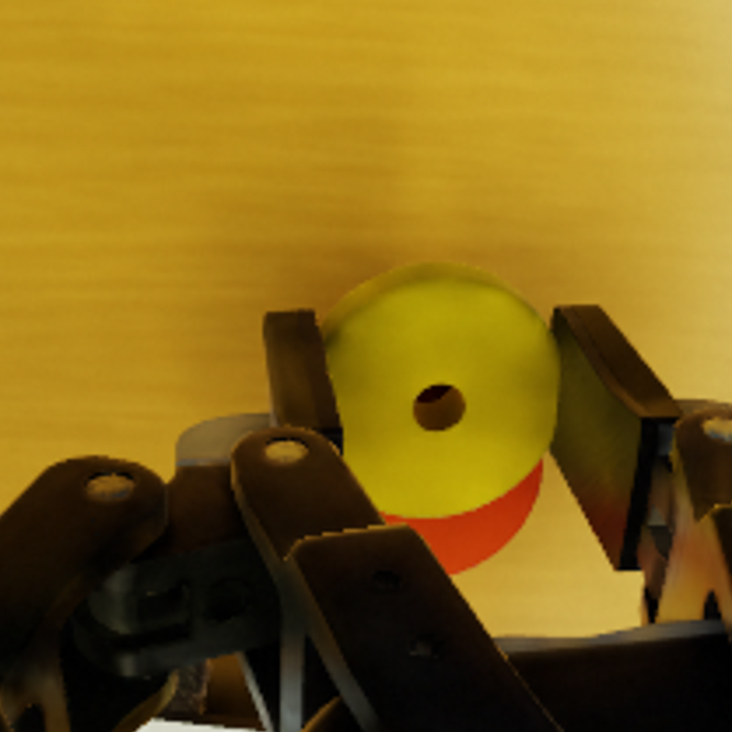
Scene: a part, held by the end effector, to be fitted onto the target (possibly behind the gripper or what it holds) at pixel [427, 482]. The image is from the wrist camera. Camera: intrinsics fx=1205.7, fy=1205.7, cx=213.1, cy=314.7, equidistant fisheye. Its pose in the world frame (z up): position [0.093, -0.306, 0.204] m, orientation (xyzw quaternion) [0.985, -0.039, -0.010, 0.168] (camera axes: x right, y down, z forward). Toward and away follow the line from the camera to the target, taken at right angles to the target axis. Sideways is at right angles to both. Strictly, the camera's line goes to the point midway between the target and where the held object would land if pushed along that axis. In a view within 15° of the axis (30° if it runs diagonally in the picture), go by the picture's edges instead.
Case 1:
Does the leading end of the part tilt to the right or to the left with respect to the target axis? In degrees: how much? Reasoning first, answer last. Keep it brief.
Leading end at (427, 379)
10 mm back along its center line: (440, 410)
If it were straight, that would be at (438, 407)
The difference has a component of 0.4 px to the right
At about 7.17 px/mm, that's 0.4 / 7.17 = 0.1 mm
Its tail end leans asin(0.1 / 10) = 1° that way, so its leading end points to the left
=> 1 degree left

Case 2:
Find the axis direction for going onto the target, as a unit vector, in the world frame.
[0.00, 0.00, -1.00]

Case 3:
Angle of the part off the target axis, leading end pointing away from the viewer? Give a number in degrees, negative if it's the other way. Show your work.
Leading end at (427, 379)
10 mm back along its center line: (440, 410)
If it were straight, that would be at (438, 407)
The difference has a component of 4.2 px away from the viewer
At about 6.45 px/mm, that's 4.2 / 6.45 = 0.7 mm
Its tail end leans asin(0.7 / 10) = 4° that way, so its leading end points toward the viewer
=> -4

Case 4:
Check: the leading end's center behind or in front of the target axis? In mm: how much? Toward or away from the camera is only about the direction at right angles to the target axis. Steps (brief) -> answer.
Leading end at (427, 379), target at (427, 482)
Gap along the axis ≈ 3.7 mm
Pushed straight on, it lands at (423, 370)
Its miss has a component of 106.4 px toward the viewer
Scale that way ≈ 5.85 px/mm
Offset = 106.4 / 5.85 = 18.2 mm
=> 18.2 mm in front

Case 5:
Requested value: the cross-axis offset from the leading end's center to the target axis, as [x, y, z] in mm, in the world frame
[0.4, -18.9, 0.0]

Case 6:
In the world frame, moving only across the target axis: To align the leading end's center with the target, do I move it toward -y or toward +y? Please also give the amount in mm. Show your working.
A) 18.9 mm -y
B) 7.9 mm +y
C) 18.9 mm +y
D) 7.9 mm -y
Move to the right ≈ -5.3 mm, along [0.95, 0.30, 0.00]
Move away from the viewer ≈ 18.2 mm, along [0.30, -0.95, 0.00]
y: -5.3 × 0.3 + 18.2 × -0.95 = -18.9 mm
=> A
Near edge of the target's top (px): (388, 378)
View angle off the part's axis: 28 degrees
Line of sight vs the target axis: 29 degrees
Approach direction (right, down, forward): [0.01, -0.33, 0.94]
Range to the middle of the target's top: 18.9 cm
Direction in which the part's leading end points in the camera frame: [-0.02, -0.39, 0.92]
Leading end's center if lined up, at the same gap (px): (431, 493)
